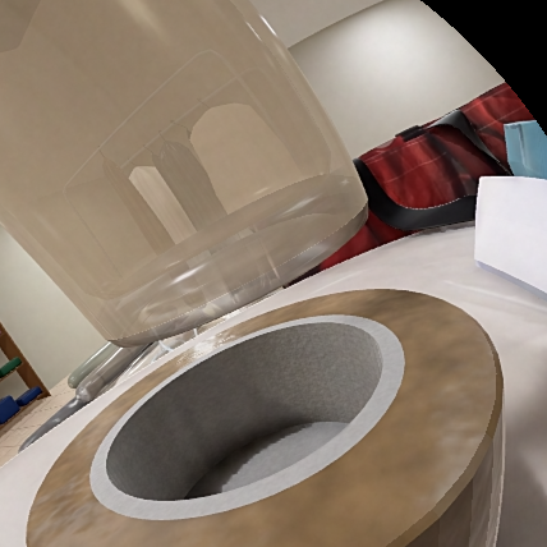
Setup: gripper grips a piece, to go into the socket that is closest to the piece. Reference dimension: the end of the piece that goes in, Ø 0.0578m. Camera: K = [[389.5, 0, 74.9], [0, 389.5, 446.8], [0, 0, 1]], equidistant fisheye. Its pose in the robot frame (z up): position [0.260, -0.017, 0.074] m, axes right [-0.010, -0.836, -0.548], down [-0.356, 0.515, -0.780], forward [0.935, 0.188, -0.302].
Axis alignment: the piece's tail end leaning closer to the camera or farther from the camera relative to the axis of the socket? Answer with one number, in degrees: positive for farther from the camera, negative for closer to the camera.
-3

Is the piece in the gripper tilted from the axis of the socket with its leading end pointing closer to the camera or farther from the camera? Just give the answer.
farther

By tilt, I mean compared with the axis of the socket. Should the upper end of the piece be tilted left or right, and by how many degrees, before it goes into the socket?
Right, 2 degrees

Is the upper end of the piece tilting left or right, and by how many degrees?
Left, 2 degrees

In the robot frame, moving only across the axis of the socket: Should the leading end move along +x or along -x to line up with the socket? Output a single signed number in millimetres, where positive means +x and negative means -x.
+3

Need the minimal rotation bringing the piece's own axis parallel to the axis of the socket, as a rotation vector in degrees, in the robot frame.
[3, 2, 0]

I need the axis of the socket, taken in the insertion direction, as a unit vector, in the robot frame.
[0.00, 0.00, -1.00]
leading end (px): (236, 269)
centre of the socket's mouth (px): (235, 393)
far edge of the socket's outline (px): (222, 350)
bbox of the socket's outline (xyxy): [106, 322, 382, 500]
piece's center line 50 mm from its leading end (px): (68, 54)
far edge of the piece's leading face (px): (220, 256)
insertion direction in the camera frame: [0.55, 0.78, 0.30]
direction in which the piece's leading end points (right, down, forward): [0.59, 0.74, 0.33]
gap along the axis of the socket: 21 mm
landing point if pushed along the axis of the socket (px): (284, 368)
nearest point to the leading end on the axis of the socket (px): (184, 297)
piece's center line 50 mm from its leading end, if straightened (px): (79, 54)
